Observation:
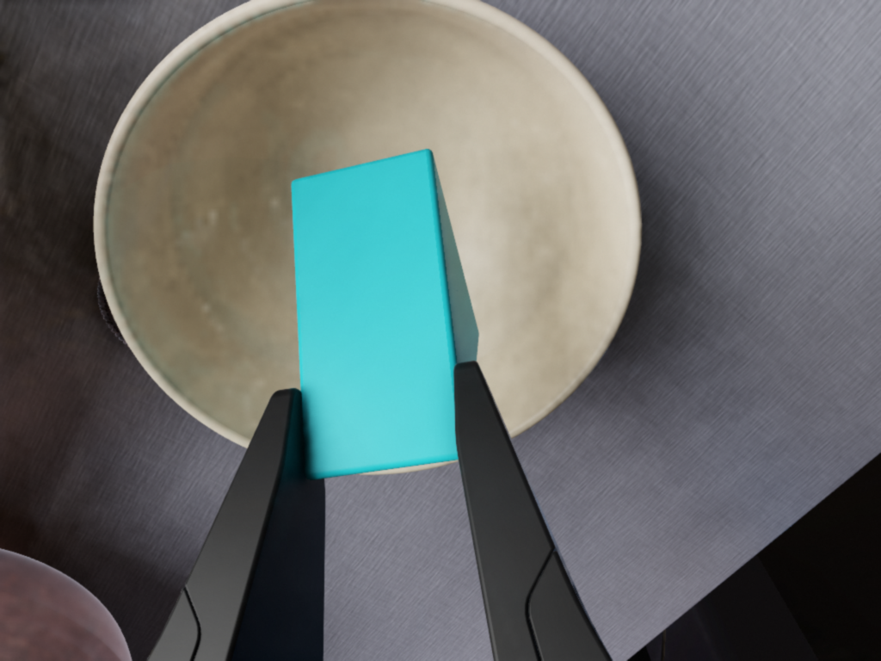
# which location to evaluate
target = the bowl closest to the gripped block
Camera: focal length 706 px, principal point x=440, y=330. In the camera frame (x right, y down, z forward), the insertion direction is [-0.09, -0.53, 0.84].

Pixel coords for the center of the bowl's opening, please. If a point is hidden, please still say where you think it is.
x=378, y=278
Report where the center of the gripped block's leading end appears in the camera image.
x=389, y=260
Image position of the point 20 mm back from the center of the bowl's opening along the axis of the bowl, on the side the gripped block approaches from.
x=379, y=325
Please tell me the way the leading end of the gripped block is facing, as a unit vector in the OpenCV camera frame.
[0.10, -0.47, 0.88]
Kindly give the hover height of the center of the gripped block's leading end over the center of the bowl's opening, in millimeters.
9 mm
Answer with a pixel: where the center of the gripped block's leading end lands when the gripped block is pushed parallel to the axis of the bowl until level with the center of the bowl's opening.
x=388, y=240
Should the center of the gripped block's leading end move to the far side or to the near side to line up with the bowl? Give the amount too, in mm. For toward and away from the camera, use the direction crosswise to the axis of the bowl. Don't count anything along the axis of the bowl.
Far side, 9 mm
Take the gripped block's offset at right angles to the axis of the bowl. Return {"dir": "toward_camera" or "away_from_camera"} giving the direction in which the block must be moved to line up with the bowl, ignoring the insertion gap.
{"dir": "away_from_camera"}
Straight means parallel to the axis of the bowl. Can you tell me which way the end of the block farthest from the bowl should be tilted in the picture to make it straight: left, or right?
Right
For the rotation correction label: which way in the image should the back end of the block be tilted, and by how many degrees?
Right, 10.7°
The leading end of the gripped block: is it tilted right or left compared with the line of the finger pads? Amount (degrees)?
Right, 0.5 deg
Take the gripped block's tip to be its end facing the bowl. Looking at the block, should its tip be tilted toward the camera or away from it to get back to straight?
toward
